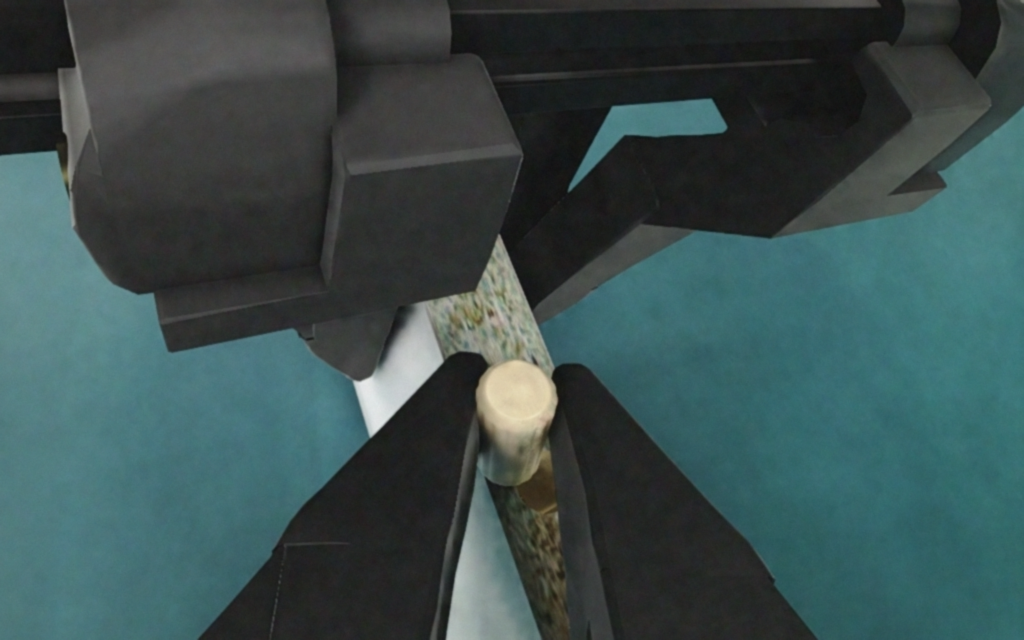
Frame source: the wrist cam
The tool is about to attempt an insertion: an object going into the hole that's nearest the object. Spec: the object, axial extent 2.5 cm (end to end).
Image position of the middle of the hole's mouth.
(545,481)
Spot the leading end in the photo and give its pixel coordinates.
(506,459)
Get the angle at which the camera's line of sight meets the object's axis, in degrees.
16
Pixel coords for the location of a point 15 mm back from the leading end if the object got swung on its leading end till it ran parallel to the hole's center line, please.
(549,418)
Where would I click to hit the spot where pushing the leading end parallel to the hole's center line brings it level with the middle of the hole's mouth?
(497,467)
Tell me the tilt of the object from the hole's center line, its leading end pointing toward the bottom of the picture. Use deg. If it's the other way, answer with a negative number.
-2
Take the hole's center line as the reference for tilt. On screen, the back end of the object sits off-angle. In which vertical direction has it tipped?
Down
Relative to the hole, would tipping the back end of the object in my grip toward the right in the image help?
Yes
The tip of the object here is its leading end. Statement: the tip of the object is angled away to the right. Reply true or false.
true
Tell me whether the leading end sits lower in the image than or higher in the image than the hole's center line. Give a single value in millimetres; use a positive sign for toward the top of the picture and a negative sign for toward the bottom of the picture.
1.2
